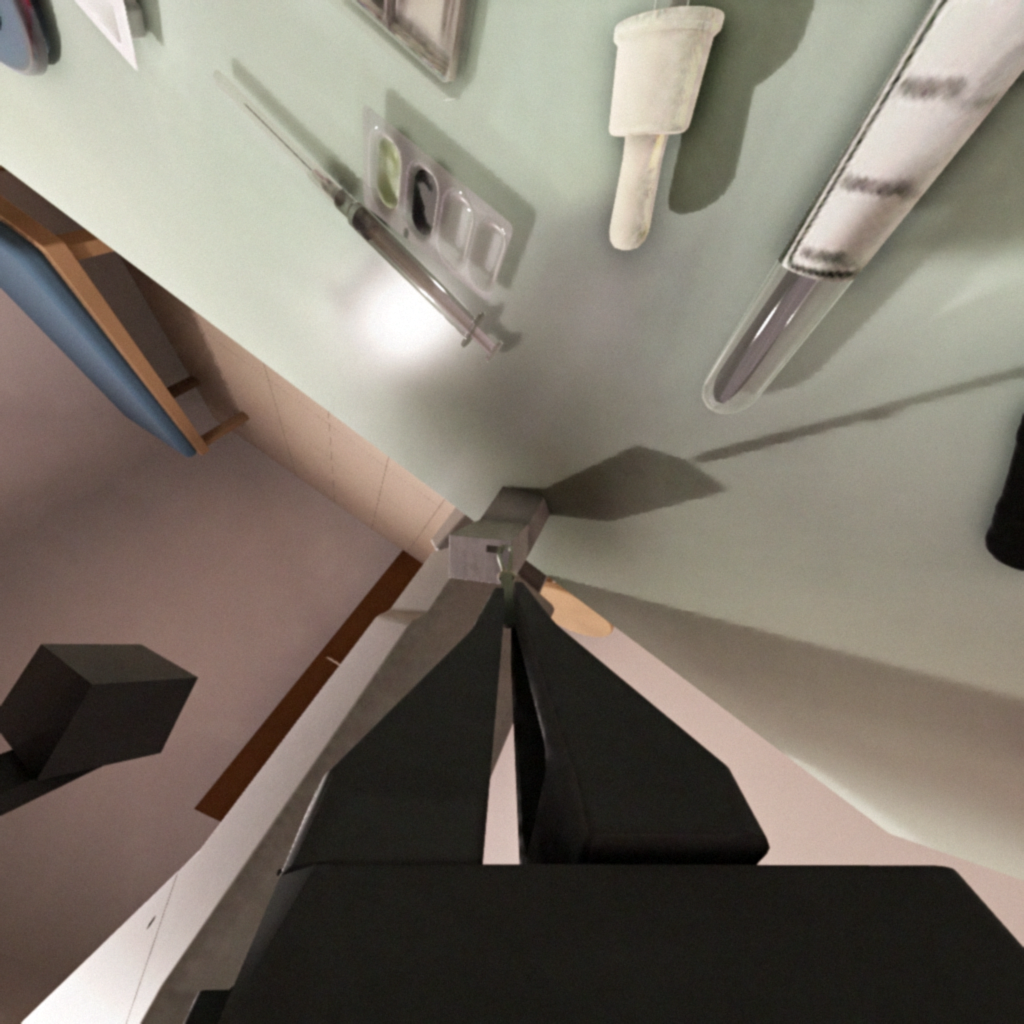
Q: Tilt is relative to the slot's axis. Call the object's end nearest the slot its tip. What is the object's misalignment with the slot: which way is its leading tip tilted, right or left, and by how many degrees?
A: Left, 15 degrees
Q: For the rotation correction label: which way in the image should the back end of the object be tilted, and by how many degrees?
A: Left, 15°
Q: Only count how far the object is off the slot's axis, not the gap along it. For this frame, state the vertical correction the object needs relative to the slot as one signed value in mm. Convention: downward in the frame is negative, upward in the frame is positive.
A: -2.2 mm
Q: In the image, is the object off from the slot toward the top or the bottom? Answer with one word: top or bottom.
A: top
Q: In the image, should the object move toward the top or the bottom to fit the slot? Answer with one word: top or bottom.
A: bottom
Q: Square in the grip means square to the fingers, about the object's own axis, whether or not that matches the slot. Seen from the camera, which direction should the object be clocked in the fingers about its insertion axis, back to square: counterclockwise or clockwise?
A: clockwise
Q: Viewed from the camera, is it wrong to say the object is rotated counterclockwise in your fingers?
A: No
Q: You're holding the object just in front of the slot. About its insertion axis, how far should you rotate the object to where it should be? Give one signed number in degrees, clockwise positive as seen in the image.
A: +6°
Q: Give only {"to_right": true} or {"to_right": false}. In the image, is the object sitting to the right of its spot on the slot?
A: {"to_right": true}
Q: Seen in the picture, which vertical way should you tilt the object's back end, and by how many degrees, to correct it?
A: Up, 2°
